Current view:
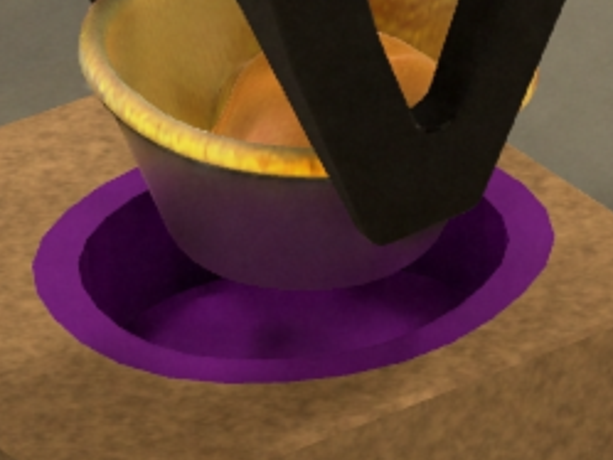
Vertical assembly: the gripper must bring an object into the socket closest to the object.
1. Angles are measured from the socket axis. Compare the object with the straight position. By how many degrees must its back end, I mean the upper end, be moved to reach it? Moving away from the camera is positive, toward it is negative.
+2°
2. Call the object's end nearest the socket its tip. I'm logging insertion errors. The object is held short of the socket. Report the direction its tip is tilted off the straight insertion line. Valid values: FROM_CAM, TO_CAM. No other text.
FROM_CAM
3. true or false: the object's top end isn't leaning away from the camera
true
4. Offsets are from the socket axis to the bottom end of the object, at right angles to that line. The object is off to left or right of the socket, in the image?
Right
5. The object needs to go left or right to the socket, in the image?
Left
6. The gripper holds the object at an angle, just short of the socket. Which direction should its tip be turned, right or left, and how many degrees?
Right, 5 degrees
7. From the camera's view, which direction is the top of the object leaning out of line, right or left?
Right
